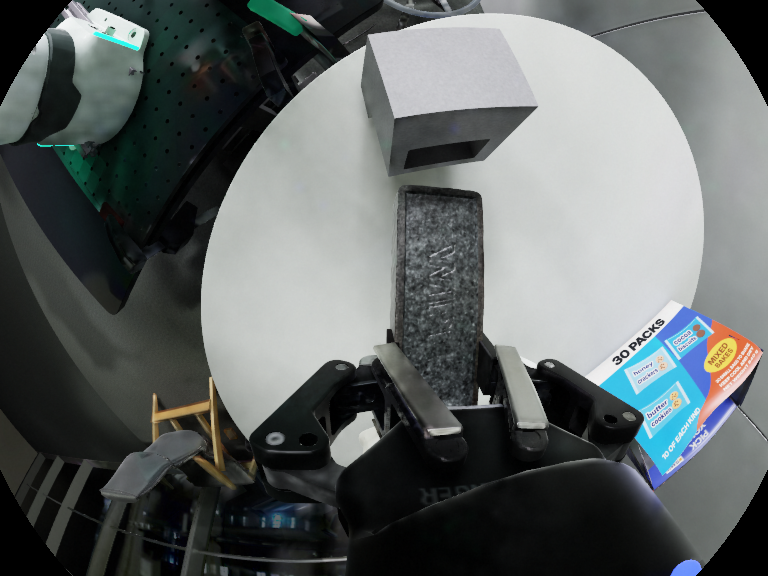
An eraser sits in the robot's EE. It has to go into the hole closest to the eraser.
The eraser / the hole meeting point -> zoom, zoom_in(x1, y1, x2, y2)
zoom_in(260, 90, 690, 520)
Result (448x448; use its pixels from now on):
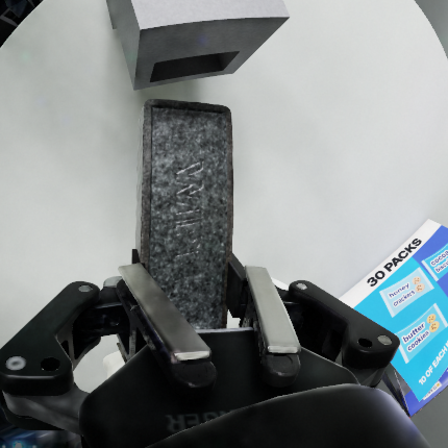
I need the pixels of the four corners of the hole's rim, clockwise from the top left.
[154, 62], [240, 50], [223, 70], [149, 82]
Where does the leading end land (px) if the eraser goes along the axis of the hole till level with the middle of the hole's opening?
[171, 71]
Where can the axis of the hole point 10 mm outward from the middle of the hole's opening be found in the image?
[197, 81]
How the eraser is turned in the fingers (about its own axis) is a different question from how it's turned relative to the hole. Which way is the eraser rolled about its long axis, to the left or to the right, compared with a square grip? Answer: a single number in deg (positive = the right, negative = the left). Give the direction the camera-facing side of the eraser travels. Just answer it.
3
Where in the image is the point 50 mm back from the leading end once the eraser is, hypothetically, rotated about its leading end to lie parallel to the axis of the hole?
[202, 194]
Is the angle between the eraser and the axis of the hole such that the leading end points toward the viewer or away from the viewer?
away
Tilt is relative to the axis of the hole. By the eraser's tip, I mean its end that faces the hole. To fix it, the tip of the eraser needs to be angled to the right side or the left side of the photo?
It needs to be angled to the left side.
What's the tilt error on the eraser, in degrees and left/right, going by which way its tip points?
12° right
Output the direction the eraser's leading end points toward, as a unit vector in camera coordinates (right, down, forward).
[0.02, -1.00, 0.04]
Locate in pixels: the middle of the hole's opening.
[193, 66]
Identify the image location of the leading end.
[182, 110]
